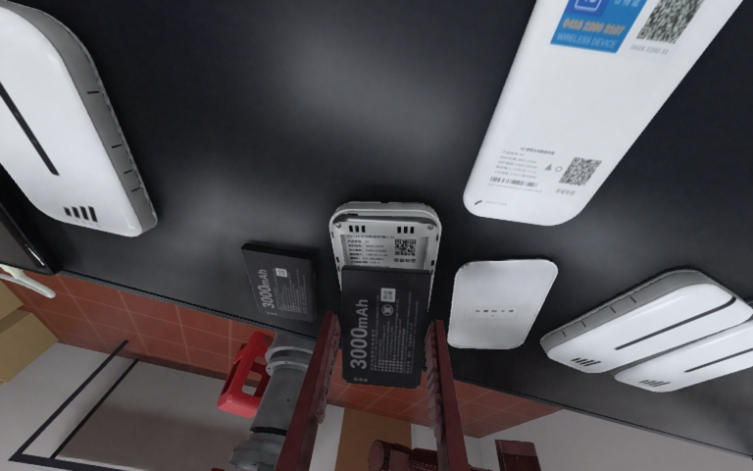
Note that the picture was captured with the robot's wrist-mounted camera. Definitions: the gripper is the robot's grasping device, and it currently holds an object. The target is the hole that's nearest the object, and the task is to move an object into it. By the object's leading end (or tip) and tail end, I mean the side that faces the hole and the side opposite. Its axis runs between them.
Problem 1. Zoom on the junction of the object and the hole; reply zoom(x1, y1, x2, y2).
zoom(240, 231, 480, 471)
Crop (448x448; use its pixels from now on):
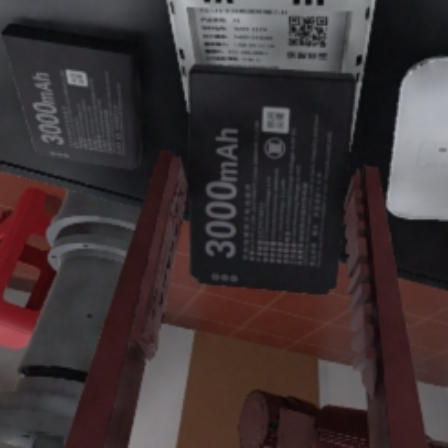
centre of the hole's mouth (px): [269, 96]
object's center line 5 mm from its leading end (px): [266, 187]
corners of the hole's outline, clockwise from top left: [184, 5], [354, 9], [333, 165], [209, 158]
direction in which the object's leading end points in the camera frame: [0.07, -0.24, 0.97]
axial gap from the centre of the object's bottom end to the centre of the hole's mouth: 24.0 mm
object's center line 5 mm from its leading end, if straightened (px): [266, 192]
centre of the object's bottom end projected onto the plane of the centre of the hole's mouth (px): [271, 117]
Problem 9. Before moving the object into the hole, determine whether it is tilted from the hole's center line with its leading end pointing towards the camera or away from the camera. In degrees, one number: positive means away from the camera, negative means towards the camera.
23
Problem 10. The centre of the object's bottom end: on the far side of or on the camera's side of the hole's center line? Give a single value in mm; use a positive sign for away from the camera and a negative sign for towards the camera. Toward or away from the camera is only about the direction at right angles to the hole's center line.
11.1
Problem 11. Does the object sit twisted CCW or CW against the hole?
It sits twisted 2° CW.
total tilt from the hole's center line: 23°
